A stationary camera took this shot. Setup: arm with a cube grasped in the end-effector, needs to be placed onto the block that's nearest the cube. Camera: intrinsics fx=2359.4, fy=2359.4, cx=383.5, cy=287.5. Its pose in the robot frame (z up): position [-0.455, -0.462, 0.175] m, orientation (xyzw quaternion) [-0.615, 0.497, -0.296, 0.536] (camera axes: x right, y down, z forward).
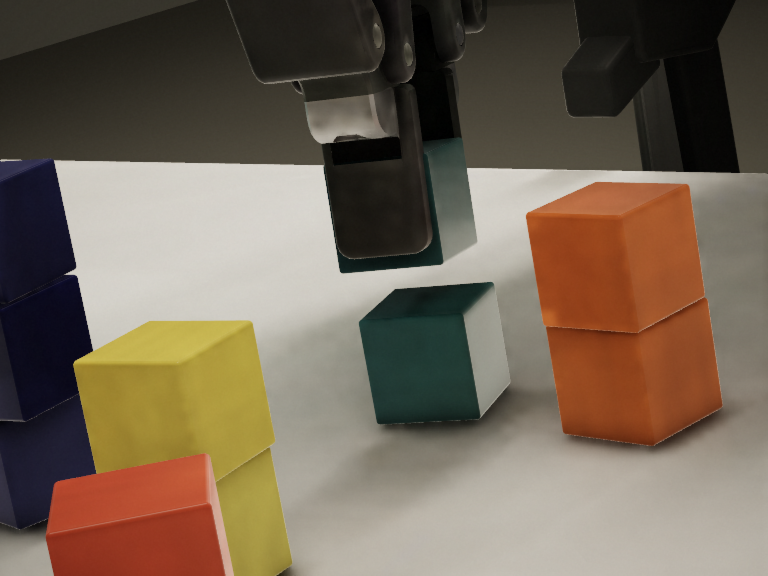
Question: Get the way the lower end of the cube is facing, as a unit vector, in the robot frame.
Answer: [-0.09, -0.01, -1.00]
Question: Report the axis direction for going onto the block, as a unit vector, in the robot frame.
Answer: [0.00, 0.00, -1.00]
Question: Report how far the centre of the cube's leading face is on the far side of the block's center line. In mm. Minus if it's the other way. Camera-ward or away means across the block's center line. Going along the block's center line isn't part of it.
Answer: 2.5
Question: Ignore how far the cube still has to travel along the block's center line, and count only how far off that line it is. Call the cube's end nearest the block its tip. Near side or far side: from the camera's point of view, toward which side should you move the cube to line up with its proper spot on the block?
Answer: Near side
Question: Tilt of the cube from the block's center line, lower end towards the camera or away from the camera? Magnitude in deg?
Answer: towards, 5 degrees
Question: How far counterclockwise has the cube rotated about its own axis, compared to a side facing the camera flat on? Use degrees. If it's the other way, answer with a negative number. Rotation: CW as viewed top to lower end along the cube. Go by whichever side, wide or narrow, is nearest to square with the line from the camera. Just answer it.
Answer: -22
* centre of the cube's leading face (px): [409, 259]
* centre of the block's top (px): [426, 300]
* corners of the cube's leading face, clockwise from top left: [338, 274], [378, 253], [479, 243], [443, 265]
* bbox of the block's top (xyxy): [356, 280, 495, 321]
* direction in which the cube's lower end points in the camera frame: [0.15, 0.97, 0.16]
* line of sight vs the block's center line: 75 degrees
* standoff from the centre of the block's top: 9.8 mm
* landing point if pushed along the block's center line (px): [417, 299]
